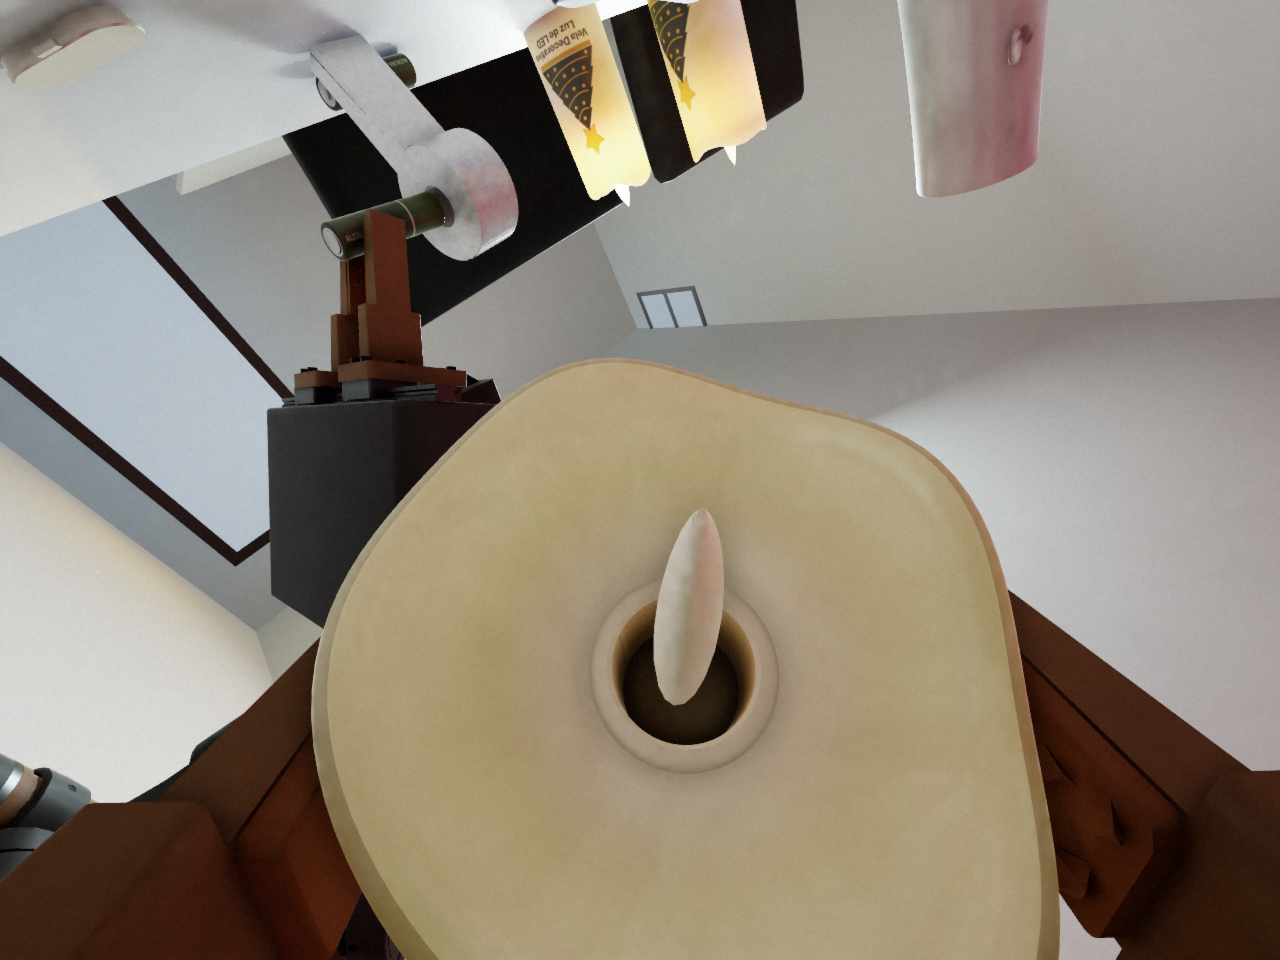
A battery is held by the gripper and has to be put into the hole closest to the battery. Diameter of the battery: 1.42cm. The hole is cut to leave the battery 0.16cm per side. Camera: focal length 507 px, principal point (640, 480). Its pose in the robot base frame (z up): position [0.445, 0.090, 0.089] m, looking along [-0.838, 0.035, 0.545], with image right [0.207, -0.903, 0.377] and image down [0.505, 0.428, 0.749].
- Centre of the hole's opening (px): (439, 207)
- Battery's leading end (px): (436, 208)
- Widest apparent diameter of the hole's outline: 47 px
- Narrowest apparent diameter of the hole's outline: 23 px
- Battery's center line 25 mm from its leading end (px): (388, 224)
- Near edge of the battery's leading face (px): (444, 204)
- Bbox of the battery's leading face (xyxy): [425, 191, 447, 224]
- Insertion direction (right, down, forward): [0.51, -0.66, 0.55]
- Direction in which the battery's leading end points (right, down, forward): [0.55, -0.58, 0.60]

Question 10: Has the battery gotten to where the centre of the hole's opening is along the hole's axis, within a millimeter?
No
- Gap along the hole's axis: 3.5 mm
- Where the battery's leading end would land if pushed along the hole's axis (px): (442, 205)

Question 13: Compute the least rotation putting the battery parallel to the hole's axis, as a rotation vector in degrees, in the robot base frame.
[4, -4, 0]

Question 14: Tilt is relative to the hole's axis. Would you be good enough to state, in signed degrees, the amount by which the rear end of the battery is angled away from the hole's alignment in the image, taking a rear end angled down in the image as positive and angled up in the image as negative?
-6°

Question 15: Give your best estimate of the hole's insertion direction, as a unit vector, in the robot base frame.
[-0.69, -0.73, 0.00]

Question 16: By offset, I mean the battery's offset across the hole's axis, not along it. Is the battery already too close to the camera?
Yes

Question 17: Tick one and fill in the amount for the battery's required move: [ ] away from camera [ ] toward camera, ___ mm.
Away from camera, 2.7 mm
